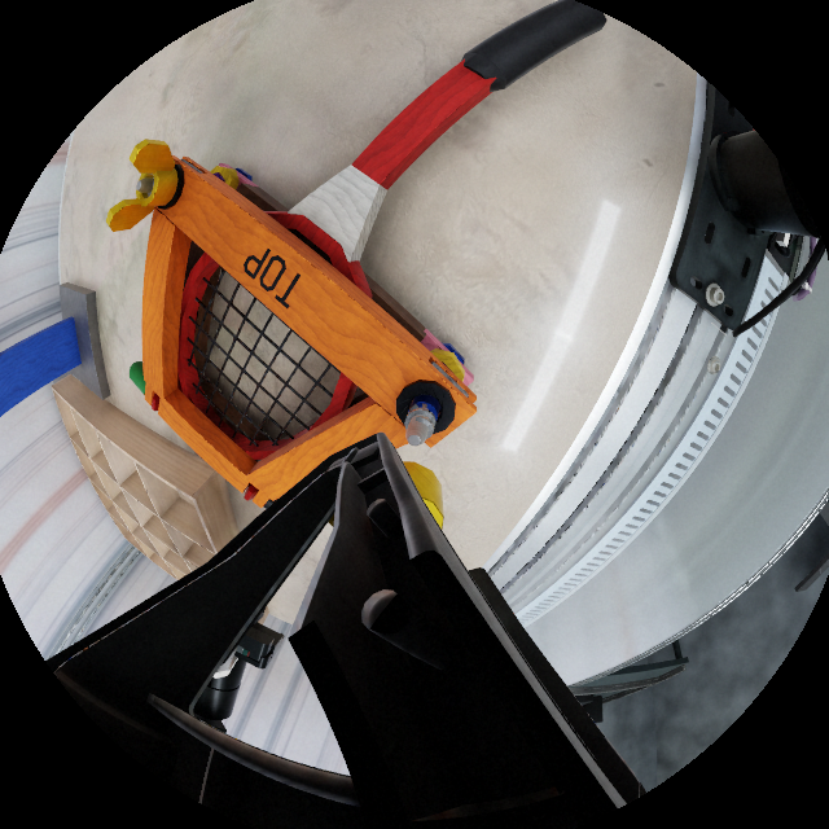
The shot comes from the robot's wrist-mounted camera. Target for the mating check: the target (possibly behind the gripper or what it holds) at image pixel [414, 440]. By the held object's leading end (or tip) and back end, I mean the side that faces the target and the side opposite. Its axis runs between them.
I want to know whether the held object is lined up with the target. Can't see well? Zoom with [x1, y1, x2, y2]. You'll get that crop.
[320, 400, 450, 530]
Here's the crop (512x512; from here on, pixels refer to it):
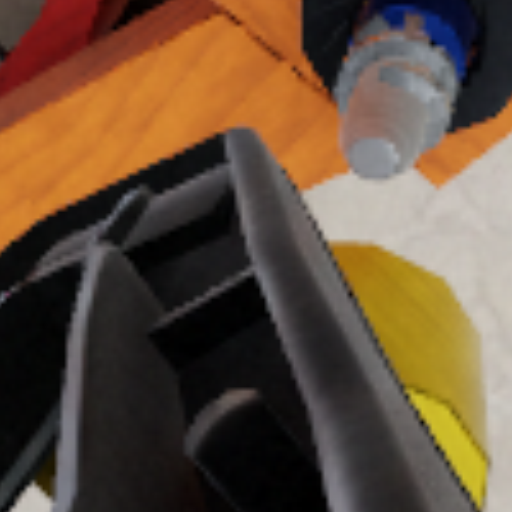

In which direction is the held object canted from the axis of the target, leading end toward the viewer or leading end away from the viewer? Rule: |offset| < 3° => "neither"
Away

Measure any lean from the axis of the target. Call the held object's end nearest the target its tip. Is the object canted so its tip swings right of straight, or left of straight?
Left

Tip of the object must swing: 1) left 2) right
2

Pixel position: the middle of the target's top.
(373, 160)

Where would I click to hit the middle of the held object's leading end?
(332, 356)

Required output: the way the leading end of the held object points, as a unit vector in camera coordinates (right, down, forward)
[0.02, -0.43, 0.90]

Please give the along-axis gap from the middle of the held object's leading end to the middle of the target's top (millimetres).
26.3

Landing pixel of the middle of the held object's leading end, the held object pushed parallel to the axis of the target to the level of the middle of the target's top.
(392, 164)

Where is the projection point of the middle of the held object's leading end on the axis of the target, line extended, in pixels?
(308, 351)

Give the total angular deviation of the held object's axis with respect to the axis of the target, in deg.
10
